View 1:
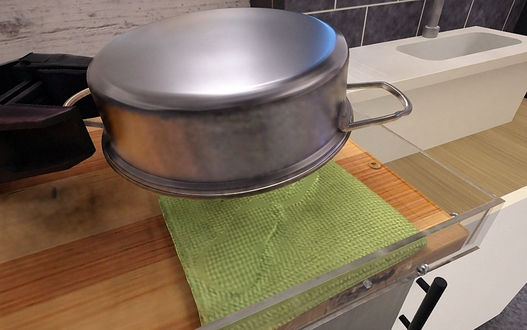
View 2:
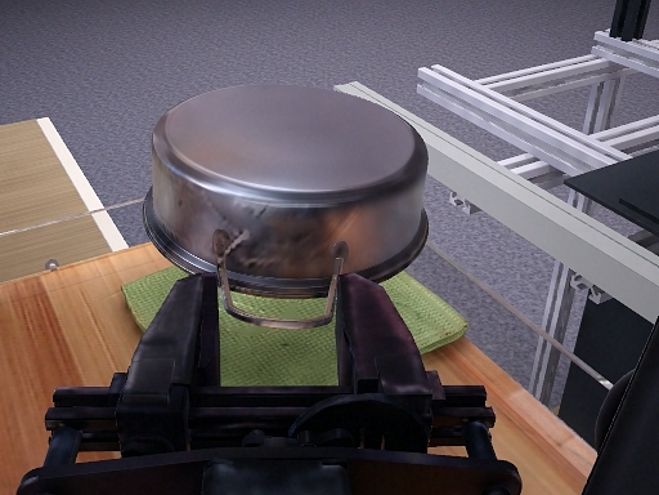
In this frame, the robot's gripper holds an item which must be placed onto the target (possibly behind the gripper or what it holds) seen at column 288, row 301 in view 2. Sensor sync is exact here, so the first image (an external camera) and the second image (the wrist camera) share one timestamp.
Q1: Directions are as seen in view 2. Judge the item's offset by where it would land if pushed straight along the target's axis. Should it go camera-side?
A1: No.

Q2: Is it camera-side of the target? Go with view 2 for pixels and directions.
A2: Yes.

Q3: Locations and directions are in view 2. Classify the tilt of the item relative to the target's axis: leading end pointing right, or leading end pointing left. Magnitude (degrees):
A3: Left, 5 degrees
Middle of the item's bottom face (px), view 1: [229, 112]
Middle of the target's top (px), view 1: [271, 202]
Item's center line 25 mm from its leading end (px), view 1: [219, 52]
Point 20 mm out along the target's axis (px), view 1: [270, 171]
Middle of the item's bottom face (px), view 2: [286, 210]
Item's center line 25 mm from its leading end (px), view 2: [291, 144]
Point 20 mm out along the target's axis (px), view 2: [286, 259]
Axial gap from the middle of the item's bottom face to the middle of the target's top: 52 mm
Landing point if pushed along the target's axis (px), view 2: [290, 327]
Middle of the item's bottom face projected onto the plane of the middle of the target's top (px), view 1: [239, 203]
